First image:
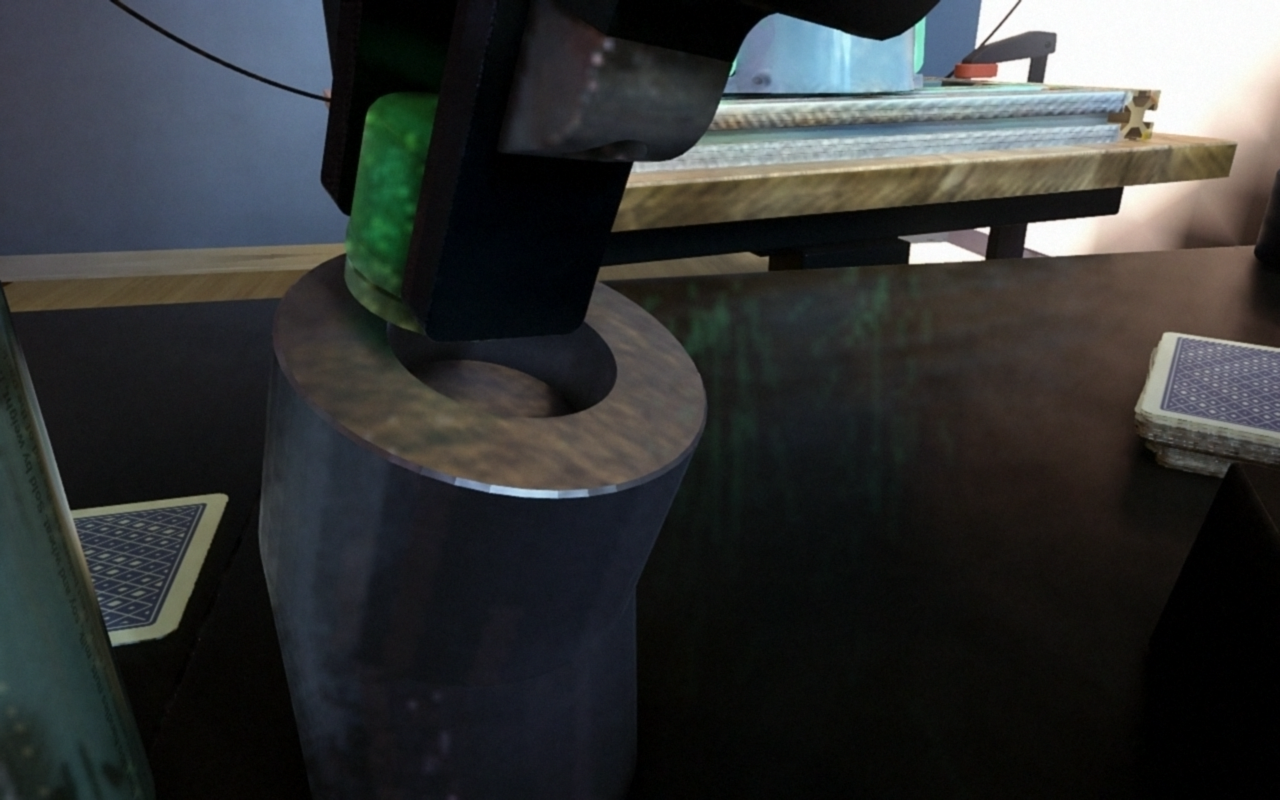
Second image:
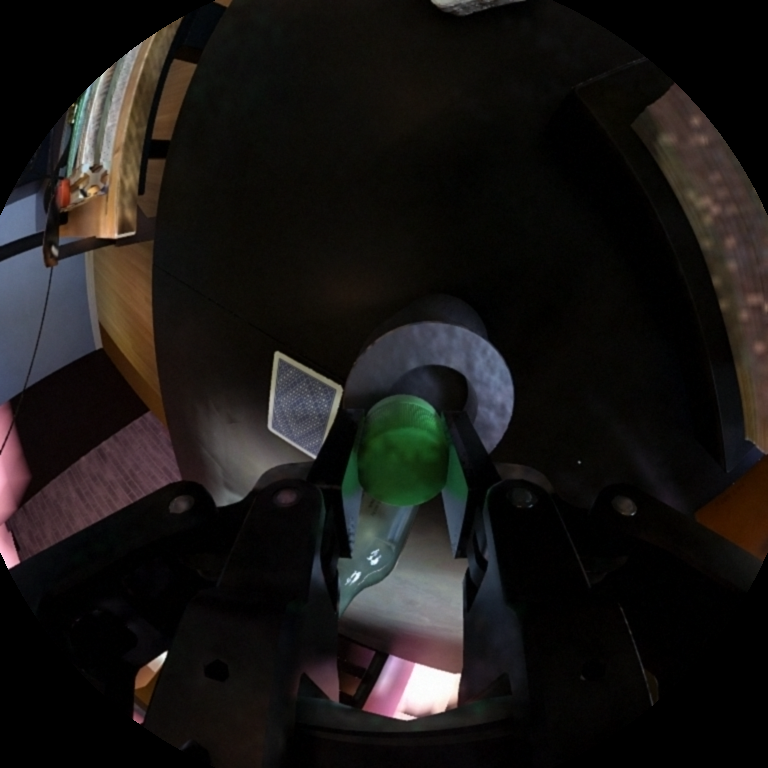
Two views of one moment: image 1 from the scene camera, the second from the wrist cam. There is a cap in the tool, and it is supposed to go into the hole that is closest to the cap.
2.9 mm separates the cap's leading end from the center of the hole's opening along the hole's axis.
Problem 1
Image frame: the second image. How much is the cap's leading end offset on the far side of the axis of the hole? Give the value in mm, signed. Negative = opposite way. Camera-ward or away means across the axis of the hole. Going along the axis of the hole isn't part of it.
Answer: 4

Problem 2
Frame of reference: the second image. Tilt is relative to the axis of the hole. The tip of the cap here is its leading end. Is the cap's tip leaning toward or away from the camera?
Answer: It's leaning away from the camera.

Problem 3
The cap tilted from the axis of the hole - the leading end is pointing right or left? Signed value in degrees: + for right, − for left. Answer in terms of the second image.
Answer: 0
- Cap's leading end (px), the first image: [441, 290]
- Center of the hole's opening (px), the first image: [506, 344]
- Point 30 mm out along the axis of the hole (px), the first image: [560, 128]
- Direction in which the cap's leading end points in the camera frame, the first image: [-0.31, 0.80, 0.52]
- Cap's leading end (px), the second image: [402, 430]
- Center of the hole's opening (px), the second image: [431, 410]
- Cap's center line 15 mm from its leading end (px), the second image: [403, 456]
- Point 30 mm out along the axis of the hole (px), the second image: [446, 465]
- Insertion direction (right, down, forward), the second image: [0.03, -0.34, 0.94]
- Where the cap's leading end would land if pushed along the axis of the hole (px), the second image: [402, 426]
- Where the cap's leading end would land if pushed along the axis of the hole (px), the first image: [438, 309]

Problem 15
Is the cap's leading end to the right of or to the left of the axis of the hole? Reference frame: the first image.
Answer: Left

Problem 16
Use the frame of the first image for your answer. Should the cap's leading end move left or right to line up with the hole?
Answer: Right
